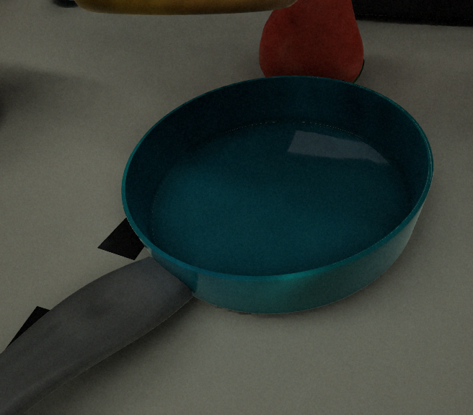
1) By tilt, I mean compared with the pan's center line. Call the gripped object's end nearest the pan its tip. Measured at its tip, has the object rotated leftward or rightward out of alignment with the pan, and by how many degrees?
Leftward, 9°
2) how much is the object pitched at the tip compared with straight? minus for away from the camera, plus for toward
+16°
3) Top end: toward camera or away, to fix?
toward
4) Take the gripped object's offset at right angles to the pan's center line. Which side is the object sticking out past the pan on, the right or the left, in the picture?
left
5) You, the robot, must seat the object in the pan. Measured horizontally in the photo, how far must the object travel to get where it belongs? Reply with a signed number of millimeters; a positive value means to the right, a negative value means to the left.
+16.6 mm
